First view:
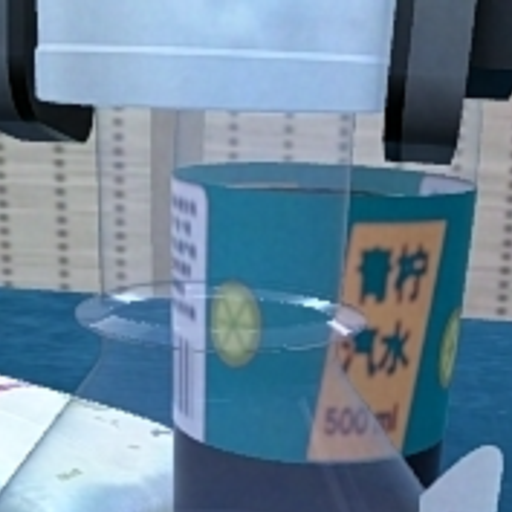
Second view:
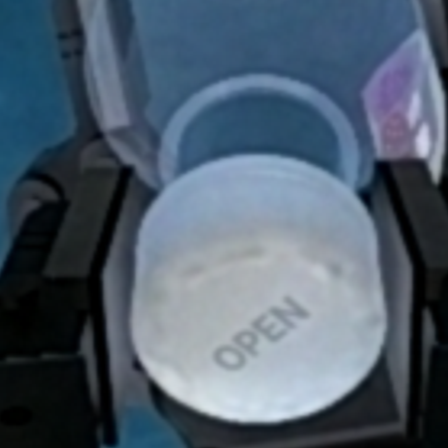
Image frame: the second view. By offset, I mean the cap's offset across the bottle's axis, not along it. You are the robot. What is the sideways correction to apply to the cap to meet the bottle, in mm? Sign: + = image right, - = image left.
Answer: +1 mm

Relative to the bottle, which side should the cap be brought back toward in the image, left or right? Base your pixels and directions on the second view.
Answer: Right

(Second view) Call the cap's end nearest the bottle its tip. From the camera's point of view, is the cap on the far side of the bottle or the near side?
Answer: The far side

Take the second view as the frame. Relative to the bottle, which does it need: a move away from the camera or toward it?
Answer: toward

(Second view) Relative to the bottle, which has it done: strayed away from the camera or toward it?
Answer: away
